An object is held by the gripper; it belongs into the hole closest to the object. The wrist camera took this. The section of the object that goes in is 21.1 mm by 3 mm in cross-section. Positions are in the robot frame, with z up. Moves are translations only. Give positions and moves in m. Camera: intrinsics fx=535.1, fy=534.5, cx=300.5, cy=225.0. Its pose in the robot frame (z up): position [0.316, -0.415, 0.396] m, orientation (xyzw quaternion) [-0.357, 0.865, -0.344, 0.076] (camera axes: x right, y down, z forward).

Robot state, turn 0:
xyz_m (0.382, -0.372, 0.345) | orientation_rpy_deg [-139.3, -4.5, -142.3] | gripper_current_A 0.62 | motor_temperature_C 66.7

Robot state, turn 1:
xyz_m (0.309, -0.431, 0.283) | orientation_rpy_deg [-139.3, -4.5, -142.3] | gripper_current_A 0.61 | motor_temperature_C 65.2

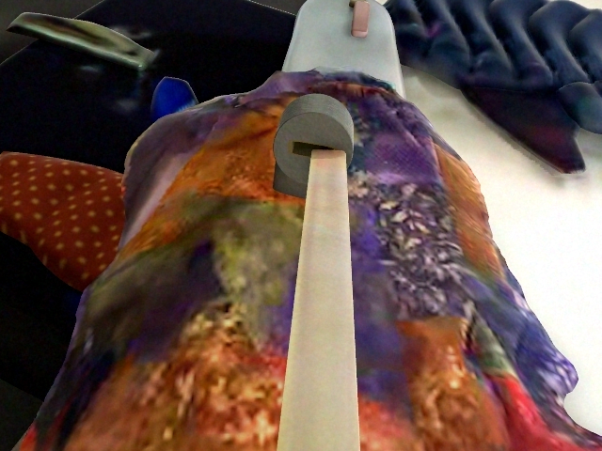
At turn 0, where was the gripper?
(0.382, -0.372, 0.345)
